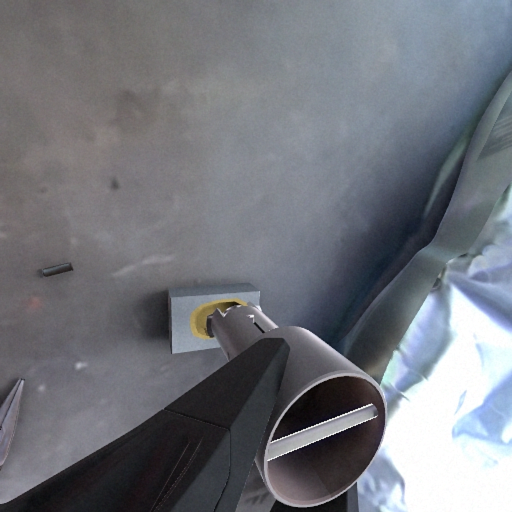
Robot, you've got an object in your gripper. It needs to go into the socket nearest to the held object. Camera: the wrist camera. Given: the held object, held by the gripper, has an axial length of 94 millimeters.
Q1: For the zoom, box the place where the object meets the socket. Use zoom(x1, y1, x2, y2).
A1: zoom(100, 190, 390, 480)
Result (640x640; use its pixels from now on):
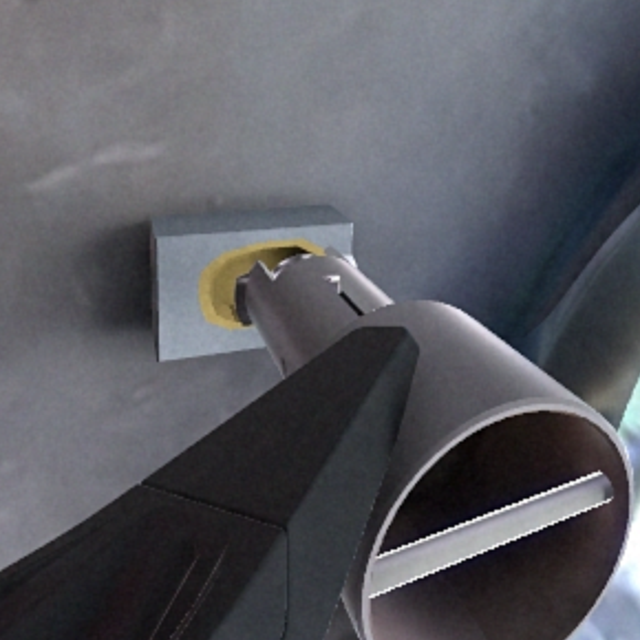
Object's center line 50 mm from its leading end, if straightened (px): (366, 385)
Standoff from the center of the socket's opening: 28.6 mm
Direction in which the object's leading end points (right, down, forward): [-0.36, -0.17, 0.92]
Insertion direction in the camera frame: [-0.34, -0.18, 0.92]
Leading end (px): (296, 286)
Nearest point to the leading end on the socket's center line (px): (291, 324)
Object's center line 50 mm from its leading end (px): (372, 381)
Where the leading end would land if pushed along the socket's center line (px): (270, 250)

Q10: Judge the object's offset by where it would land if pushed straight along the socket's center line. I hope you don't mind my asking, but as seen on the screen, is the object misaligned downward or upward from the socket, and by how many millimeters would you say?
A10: Upward, 10.6 mm

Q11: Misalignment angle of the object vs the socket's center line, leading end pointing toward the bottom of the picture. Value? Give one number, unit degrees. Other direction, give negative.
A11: +1

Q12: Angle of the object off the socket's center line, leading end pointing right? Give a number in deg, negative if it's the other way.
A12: -1
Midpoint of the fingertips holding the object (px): (452, 420)
